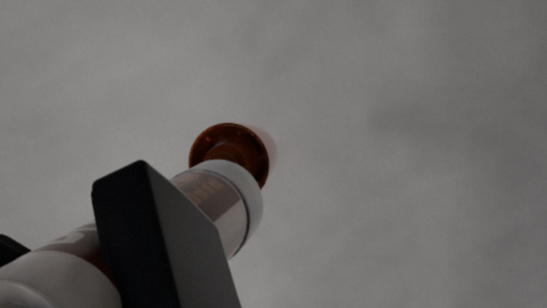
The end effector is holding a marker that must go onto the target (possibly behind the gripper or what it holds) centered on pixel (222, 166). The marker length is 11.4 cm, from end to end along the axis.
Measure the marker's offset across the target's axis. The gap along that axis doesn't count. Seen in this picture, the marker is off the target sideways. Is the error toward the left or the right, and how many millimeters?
Toward the right, 1.5 mm

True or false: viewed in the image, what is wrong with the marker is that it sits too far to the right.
True

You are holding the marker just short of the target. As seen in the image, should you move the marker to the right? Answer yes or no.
No

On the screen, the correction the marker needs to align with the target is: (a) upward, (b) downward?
(a) upward

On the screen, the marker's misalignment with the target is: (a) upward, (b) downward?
(b) downward
